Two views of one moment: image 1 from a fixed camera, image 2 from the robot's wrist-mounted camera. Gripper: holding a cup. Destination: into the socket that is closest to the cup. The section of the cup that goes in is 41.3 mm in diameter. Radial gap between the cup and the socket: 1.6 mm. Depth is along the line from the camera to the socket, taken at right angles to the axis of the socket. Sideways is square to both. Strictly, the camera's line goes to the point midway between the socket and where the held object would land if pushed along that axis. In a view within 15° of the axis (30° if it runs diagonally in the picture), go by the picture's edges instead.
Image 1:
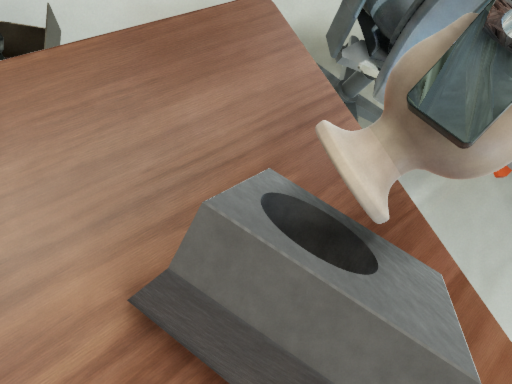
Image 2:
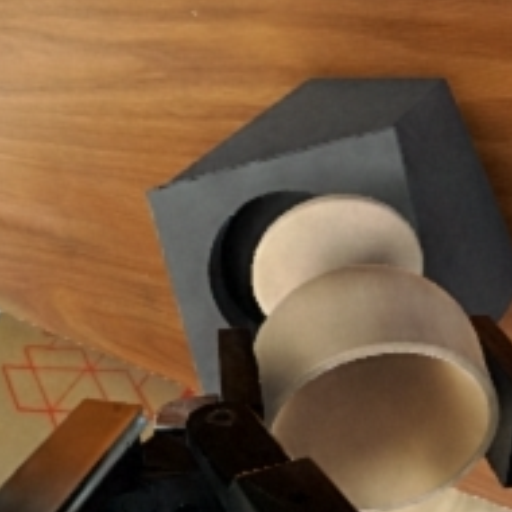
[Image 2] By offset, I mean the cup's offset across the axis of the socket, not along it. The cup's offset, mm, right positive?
12 mm
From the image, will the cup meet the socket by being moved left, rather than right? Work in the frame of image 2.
Yes
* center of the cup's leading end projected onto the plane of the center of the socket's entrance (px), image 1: (319, 216)
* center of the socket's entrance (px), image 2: (290, 273)
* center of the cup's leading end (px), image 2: (336, 266)
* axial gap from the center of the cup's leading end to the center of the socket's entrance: 18 mm
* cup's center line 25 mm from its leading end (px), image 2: (353, 330)
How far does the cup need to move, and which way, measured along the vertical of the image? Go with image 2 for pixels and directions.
6 mm toward the bottom
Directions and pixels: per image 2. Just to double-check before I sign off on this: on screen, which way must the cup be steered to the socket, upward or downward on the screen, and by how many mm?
Downward, 6 mm
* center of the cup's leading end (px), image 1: (345, 175)
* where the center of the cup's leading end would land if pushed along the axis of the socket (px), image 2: (338, 254)
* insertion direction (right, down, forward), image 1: [-0.47, 0.83, 0.31]
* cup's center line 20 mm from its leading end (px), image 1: (396, 143)
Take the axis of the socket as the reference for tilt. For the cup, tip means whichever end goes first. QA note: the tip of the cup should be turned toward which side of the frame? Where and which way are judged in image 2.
Right
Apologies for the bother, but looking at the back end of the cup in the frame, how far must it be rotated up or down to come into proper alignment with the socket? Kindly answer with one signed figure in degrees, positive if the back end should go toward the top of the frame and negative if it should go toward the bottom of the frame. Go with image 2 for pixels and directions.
+23°
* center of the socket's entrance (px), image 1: (319, 229)
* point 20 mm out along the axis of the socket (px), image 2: (284, 288)
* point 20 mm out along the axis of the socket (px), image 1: (351, 179)
